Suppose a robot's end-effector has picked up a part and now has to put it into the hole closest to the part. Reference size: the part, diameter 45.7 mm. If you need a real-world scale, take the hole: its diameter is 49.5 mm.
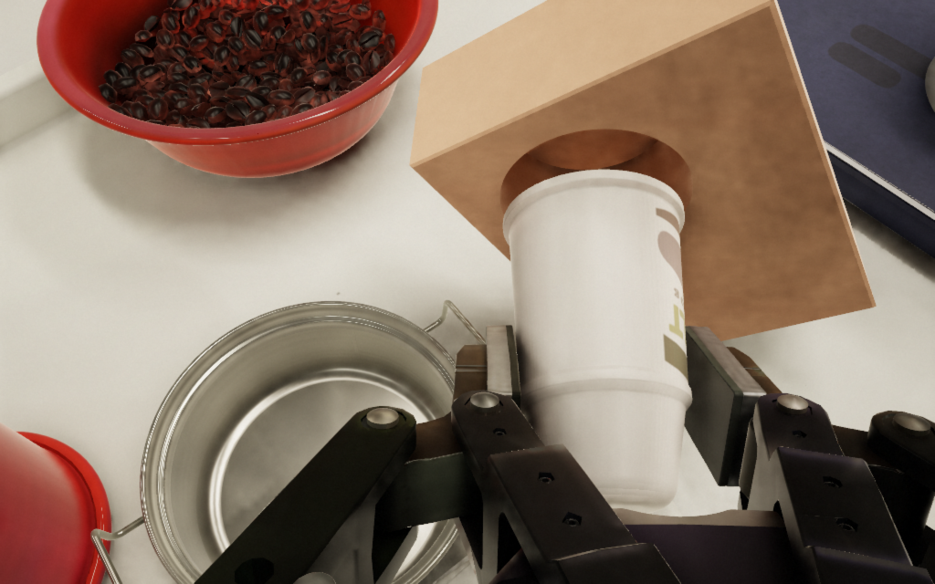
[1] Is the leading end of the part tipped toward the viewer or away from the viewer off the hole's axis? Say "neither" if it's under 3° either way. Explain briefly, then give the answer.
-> Leading end at (591, 220)
50 mm back along its center line: (603, 409)
If it were straight, that would be at (601, 400)
The difference has a component of 10.6 px away from the viewer
At about 1.76 px/mm, that's 10.6 / 1.76 = 6.0 mm
Its rear end leans asin(6.0 / 50) = 7° that way, so its leading end points toward the viewer
So: toward

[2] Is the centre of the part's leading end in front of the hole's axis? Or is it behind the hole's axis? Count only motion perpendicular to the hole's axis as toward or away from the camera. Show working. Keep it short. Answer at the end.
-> Leading end at (591, 220), hole at (594, 198)
Gap along the axis ≈ 6.5 mm
Pushed straight in, it lands at (590, 201)
Its miss has a component of 2.5 px away from the viewer
Scale that way ≈ 2.45 px/mm
Offset = 2.5 / 2.45 = 1.0 mm
So: behind

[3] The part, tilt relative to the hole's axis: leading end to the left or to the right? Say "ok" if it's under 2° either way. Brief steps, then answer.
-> Leading end at (591, 220)
50 mm back along its center line: (603, 409)
If it were straight, that would be at (601, 400)
The difference has a component of 1.8 px to the right
At about 4.57 px/mm, that's 1.8 / 4.57 = 0.4 mm
Its rear end leans asin(0.4 / 50) = 0° that way
So: ok

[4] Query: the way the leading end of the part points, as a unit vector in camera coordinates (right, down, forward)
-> [0.03, -0.90, 0.43]
